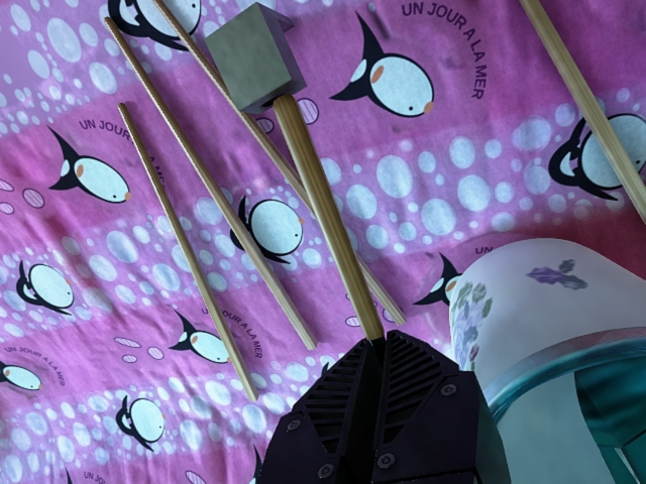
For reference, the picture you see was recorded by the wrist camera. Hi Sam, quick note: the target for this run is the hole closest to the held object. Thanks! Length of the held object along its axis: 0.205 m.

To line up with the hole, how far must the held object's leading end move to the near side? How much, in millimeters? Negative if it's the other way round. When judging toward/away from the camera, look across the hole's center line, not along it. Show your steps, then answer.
Leading end at (282, 97), hole at (274, 100)
Gap along the axis ≈ 1.7 mm
Pushed straight in, it lands at (280, 93)
Its miss has a component of 3.2 px to the near side
Scale that way ≈ 0.65 px/mm
Offset = 3.2 / 0.65 = 4.9 mm
So: -4.9

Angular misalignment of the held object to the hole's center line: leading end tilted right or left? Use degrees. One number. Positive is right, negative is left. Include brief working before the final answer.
Leading end at (282, 97)
50 mm back along its center line: (326, 208)
If it were straight, that would be at (332, 206)
The difference has a component of 6.2 px left
At about 2.35 px/mm, that's 6.2 / 2.35 = 2.6 mm
Its rear end leans asin(2.6 / 50) = 3° that way, so its leading end points right
So: +3

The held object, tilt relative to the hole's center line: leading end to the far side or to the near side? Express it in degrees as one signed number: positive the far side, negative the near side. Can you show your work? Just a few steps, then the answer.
If it were straight, the held object would be seen about 76° from end-on
It's seen about 68° from end-on
Its rear end leans 76 - 68 = 8° to the near side, so its leading end points to the far side
So: +8

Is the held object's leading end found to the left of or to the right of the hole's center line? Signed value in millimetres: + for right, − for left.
+3.4
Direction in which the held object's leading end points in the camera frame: [-0.37, -0.93, 0.00]
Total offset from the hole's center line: 6.0 mm
